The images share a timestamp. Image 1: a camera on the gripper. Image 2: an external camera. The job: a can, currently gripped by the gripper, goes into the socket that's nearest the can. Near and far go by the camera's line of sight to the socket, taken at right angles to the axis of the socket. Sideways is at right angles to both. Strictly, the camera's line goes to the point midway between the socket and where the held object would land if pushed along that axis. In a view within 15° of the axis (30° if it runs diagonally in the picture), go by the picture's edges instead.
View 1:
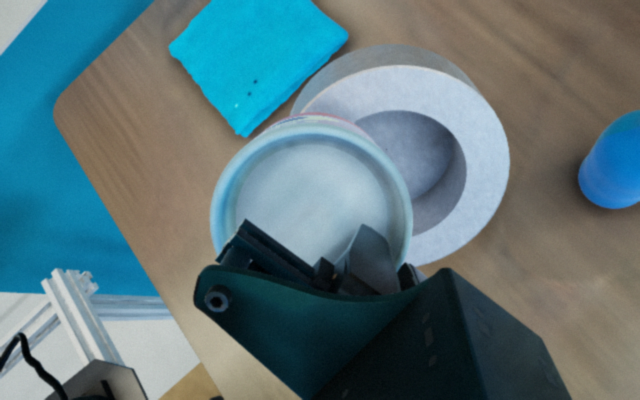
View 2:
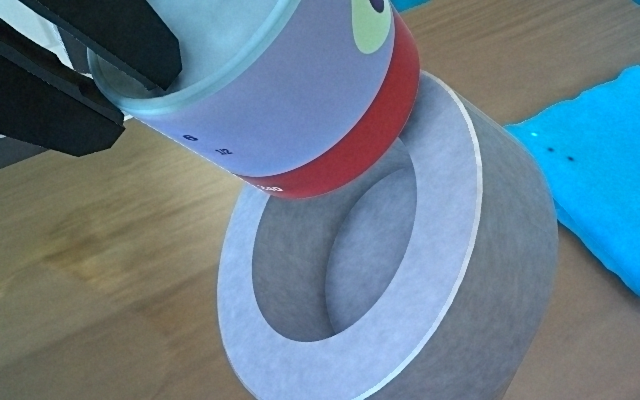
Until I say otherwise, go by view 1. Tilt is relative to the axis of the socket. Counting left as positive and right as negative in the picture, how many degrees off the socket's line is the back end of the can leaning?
-3°
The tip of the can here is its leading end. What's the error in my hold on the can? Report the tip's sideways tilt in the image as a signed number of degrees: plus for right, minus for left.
-3°
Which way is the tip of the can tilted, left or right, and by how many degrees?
Left, 3 degrees
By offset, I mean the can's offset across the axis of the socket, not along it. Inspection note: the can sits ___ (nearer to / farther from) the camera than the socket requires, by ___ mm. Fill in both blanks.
Nearer to, 6.0 mm
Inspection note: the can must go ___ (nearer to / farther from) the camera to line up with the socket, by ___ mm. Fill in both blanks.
Farther from, 6.0 mm
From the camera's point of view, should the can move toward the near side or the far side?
Toward the far side.
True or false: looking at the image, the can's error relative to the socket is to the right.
False
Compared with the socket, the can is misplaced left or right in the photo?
Left
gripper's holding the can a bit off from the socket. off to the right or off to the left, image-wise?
to the left
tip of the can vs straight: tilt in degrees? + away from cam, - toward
+15°
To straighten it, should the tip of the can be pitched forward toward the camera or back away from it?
The tip should be pitched forward toward the camera.
